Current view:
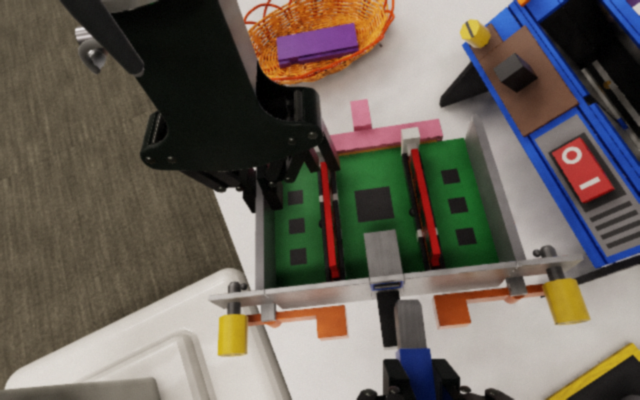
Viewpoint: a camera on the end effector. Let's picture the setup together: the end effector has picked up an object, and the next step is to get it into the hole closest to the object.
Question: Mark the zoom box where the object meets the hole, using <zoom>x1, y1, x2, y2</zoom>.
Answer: <zoom>350, 250, 500, 400</zoom>
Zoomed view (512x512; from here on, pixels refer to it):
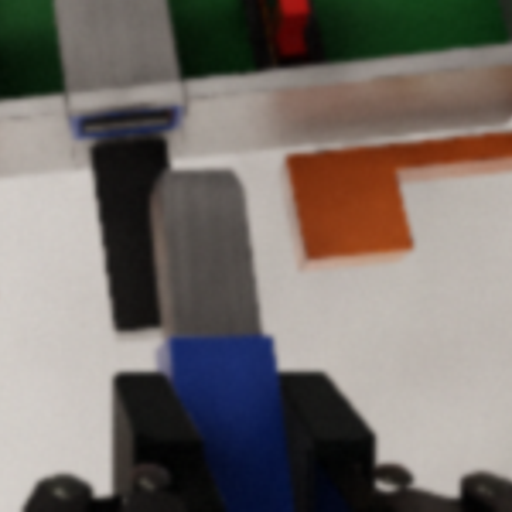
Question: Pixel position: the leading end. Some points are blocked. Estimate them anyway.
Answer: (193, 174)
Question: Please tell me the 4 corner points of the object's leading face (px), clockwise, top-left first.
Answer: (160, 167), (237, 167), (225, 181), (151, 182)
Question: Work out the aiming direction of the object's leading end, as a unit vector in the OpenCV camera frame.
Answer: [-0.01, -0.88, 0.48]
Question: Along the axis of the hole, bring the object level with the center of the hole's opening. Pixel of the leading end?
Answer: (183, 113)
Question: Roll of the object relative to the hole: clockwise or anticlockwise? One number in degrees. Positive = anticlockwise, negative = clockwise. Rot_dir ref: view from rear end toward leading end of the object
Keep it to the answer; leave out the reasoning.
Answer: -9
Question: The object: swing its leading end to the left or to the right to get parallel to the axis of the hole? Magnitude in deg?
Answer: 3° left
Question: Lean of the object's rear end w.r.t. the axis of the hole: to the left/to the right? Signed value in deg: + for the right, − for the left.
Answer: -3
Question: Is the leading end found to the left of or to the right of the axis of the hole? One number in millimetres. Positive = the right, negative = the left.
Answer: 8.4
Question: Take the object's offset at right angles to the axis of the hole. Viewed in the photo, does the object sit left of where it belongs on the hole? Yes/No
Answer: No
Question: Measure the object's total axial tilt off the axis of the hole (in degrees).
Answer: 4
